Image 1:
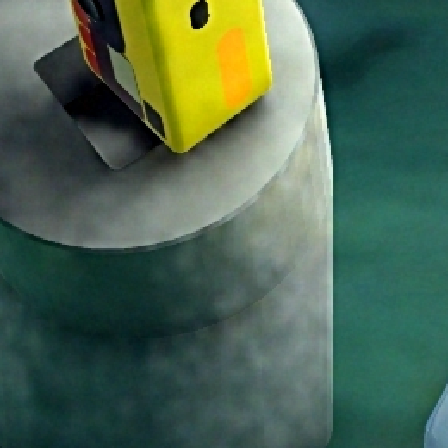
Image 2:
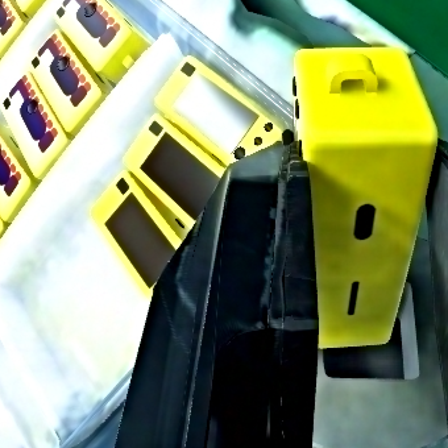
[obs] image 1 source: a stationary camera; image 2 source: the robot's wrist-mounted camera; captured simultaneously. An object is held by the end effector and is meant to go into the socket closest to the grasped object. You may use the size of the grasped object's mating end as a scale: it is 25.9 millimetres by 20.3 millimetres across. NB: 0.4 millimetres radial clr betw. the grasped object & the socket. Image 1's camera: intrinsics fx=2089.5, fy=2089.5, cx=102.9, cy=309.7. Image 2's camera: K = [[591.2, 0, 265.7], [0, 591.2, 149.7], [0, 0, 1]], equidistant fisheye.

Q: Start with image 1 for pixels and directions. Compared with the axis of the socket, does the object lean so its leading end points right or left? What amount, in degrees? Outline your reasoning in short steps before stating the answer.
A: Leading end at (179, 78)
10 mm back along its center line: (171, 42)
If it were straight, that would be at (170, 42)
The difference has a component of 1.4 px right
At about 6.32 px/mm, that's 1.4 / 6.32 = 0.2 mm
Its rear end leans asin(0.2 / 10) = 1° that way, so its leading end points left
=> left, 1°
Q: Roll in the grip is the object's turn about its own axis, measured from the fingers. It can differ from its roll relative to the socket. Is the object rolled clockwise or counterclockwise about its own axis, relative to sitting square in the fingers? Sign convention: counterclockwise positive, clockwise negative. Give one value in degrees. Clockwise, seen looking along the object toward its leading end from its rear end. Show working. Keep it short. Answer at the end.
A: Across its leading end, its midline runs from (131, 113) to (226, 43)
Square in the fingers, that would run from (128, 109) to (229, 46)
So it's rolled about 5° counterclockwise
=> +5
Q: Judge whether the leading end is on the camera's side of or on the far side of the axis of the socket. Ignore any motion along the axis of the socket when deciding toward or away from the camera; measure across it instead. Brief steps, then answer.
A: Image 1: leading end at (179, 78), socket at (125, 84)
Image 2: leading end at (338, 302), socket at (370, 326)
Let g be the gap along the axis, d the offset away from image 1's camera, and s the offset to the right in image 1
s ≈ 8.7 mm
In image 1 it looks -1.5 mm out along the axis: 0.58 g + 0.82 d - 0.02 s = -1.5
In image 2 it looks 3.7 mm out along the axis: 0.54 g - 0.84 d + 0.09 s = 3.7
Solving: g = 1.4 mm, d = -2.6 mm
=> camera's side
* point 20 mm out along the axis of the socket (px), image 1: (105, 12)
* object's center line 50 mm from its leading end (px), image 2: (357, 135)
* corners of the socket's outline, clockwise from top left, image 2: (324, 278), (410, 281), (419, 379), (322, 377)
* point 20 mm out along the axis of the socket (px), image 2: (383, 274)
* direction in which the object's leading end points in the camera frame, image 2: [0.03, 0.75, 0.66]
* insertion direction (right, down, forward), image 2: [0.00, 0.75, 0.66]
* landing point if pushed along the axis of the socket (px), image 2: (338, 306)
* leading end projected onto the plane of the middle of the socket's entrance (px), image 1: (180, 82)
